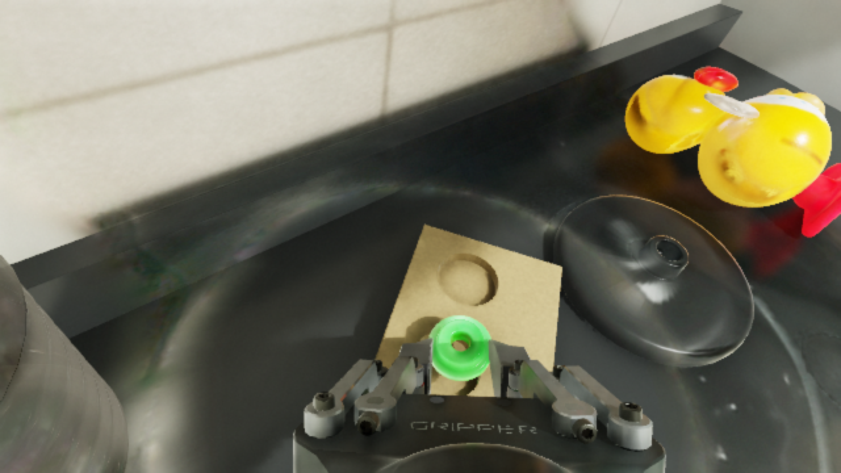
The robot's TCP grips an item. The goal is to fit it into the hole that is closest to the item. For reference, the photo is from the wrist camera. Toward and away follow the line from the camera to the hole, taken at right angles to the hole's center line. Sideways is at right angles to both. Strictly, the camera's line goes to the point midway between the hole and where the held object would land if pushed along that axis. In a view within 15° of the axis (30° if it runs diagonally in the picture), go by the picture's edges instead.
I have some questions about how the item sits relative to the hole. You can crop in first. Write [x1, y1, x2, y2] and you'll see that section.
[370, 300, 510, 440]
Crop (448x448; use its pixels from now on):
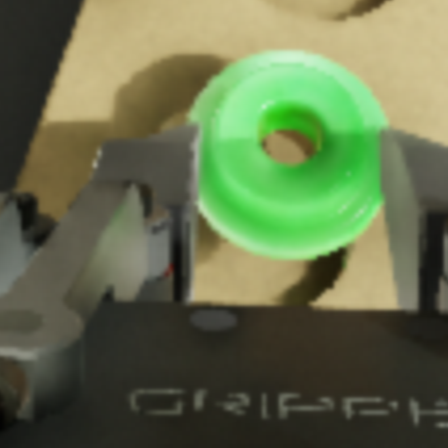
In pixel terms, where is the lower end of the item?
(286, 158)
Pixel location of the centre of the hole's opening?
(244, 204)
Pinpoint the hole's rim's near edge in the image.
(195, 304)
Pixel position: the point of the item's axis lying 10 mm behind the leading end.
(289, 137)
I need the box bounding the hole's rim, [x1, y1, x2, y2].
[129, 99, 357, 318]
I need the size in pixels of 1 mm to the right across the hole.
6.1
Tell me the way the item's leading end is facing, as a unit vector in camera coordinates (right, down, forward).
[0.04, 0.53, 0.85]
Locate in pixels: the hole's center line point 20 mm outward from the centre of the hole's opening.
(268, 151)
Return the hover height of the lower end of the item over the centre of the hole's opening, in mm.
13 mm
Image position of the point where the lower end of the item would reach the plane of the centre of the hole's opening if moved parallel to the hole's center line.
(270, 192)
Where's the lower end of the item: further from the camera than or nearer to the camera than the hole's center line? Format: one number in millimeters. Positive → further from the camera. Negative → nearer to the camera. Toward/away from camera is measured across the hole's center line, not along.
4
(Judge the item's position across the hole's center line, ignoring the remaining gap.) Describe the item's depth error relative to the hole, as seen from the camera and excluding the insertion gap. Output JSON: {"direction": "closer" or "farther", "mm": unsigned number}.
{"direction": "farther", "mm": 4}
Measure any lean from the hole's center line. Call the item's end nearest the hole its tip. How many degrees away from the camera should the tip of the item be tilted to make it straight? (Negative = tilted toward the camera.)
-11°
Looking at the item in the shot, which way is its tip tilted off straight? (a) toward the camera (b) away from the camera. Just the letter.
b
